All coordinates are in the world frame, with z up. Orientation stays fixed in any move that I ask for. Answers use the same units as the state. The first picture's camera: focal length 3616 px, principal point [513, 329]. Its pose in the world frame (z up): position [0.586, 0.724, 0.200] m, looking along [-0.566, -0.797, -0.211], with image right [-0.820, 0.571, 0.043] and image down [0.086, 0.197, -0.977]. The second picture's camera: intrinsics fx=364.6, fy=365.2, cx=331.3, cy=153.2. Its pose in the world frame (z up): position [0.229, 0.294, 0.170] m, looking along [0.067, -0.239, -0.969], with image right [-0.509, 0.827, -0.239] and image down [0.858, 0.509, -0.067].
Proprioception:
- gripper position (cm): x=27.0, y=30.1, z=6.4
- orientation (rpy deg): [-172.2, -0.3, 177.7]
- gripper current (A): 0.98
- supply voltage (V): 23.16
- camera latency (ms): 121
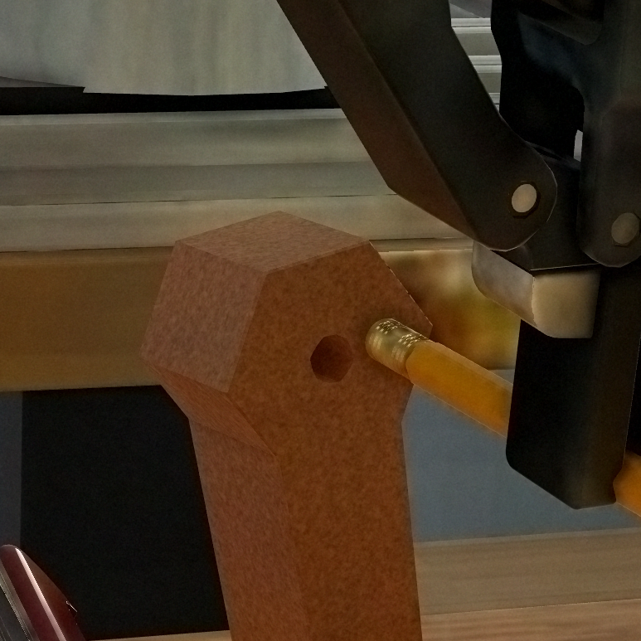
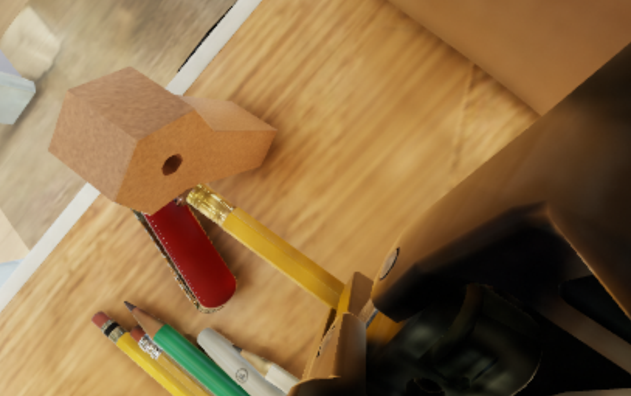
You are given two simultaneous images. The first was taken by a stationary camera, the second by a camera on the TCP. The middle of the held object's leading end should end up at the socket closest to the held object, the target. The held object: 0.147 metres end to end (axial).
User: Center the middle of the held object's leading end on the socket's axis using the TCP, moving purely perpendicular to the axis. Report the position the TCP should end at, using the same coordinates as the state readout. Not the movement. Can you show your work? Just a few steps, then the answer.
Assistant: Now at x=27.0, y=30.1, z=6.4
Move by x=0.0, y=0.0, z=-0.7
x: 27.0 + 0.0 = 27.0
y: 30.1 + 0.0 = 30.1
z: 6.4 - 0.7 = 5.7
=> x=27.0, y=30.1, z=5.7
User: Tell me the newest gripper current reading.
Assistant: 0.98 A
